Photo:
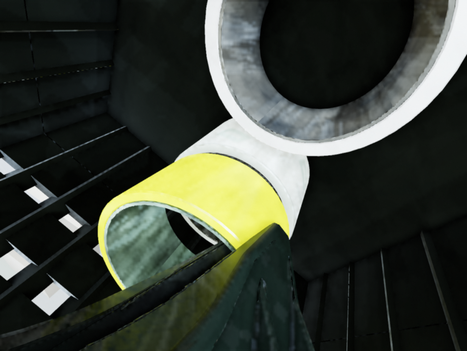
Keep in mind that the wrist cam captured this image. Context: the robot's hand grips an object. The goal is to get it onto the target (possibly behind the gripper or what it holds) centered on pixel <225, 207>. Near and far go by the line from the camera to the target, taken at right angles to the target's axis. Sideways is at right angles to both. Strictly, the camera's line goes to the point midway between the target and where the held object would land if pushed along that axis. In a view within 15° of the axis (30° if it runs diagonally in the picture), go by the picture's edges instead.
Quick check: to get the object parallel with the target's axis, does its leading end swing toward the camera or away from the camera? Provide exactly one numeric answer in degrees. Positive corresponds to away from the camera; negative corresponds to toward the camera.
-9
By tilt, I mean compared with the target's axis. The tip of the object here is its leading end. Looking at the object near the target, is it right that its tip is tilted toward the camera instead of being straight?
No
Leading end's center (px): [216, 221]
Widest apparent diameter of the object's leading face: 145 px
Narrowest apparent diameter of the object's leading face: 107 px
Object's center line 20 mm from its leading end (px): [201, 242]
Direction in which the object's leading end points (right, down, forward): [0.36, -0.40, 0.85]
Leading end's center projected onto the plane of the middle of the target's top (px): [225, 208]
